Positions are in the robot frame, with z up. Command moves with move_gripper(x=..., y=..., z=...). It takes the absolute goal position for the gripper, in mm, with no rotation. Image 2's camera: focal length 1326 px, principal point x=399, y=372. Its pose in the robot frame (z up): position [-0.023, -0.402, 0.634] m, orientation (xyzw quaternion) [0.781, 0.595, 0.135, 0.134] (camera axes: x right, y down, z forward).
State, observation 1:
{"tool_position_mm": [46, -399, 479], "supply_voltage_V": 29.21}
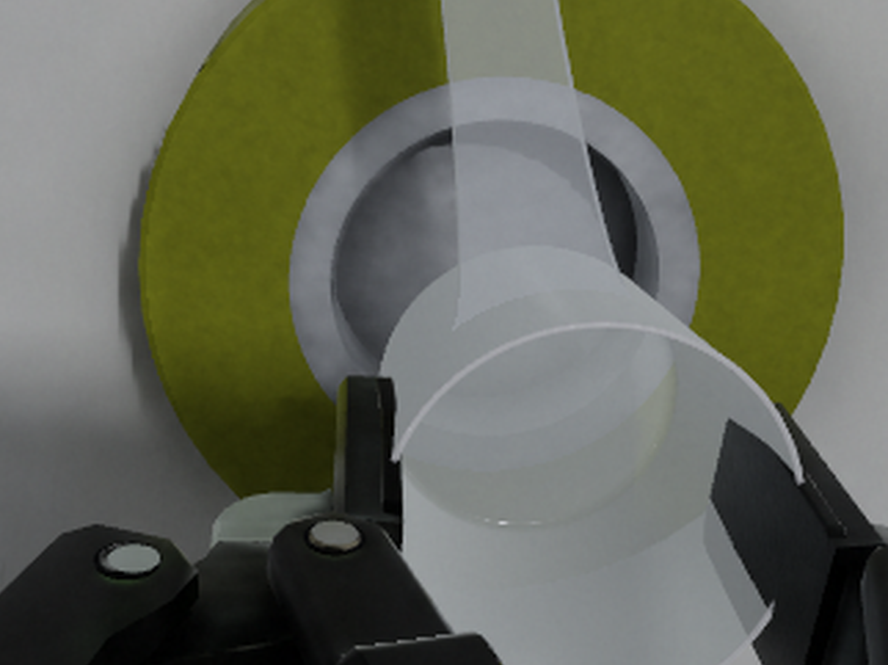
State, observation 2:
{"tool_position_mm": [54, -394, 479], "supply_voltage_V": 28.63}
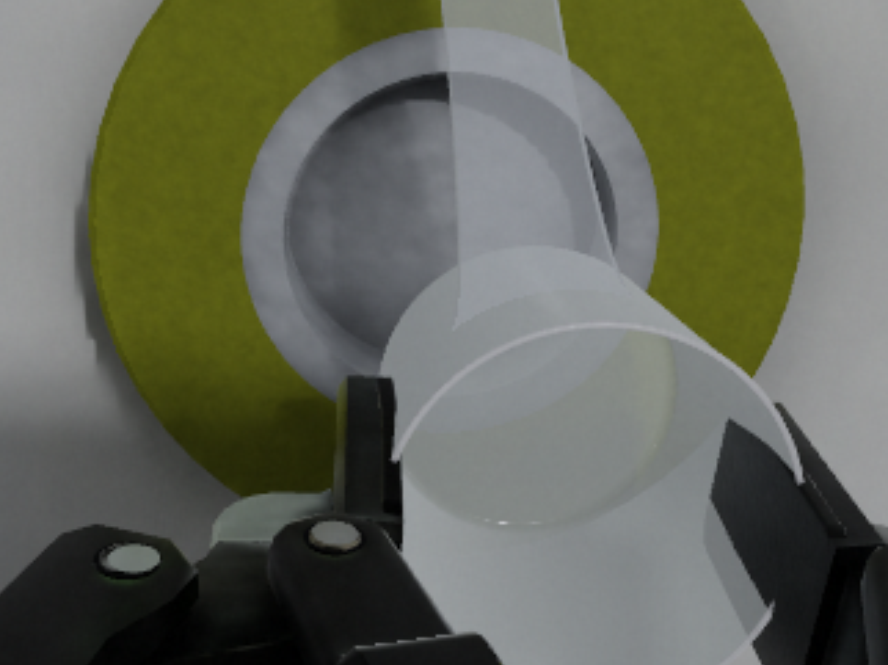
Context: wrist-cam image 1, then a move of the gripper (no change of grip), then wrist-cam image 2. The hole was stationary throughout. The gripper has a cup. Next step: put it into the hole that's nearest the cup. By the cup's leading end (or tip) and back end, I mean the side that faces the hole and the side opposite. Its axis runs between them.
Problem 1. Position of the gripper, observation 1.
[46, -399, 479]
